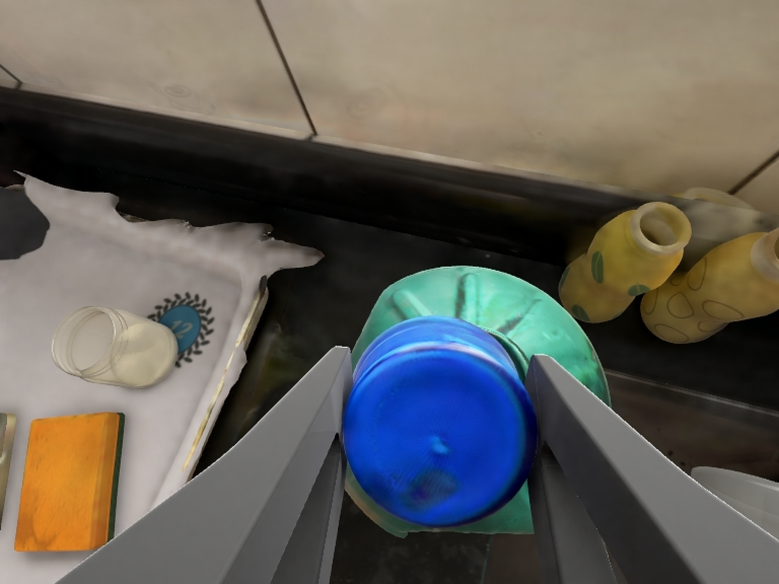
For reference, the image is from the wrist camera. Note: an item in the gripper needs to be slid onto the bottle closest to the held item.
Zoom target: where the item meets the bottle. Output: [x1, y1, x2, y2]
[240, 260, 530, 550]
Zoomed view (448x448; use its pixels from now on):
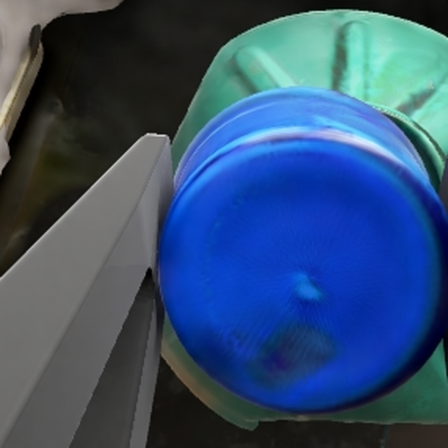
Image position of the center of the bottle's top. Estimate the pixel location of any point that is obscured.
(359, 194)
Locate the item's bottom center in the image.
(299, 212)
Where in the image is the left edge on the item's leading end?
(172, 215)
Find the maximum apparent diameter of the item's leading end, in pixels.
259 px
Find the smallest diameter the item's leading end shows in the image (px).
248 px
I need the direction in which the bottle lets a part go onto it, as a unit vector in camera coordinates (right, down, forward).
[0.11, 0.29, 0.95]
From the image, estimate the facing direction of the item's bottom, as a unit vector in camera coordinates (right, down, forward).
[0.06, -0.10, 0.99]
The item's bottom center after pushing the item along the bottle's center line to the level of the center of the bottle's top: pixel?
(300, 216)
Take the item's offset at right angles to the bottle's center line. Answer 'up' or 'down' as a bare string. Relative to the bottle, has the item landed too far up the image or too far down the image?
down
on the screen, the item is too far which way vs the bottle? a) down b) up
a
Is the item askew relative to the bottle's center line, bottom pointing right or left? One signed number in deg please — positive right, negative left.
-2
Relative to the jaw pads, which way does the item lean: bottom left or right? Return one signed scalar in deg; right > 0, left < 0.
0
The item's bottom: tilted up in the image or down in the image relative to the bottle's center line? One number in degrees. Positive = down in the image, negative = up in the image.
-23
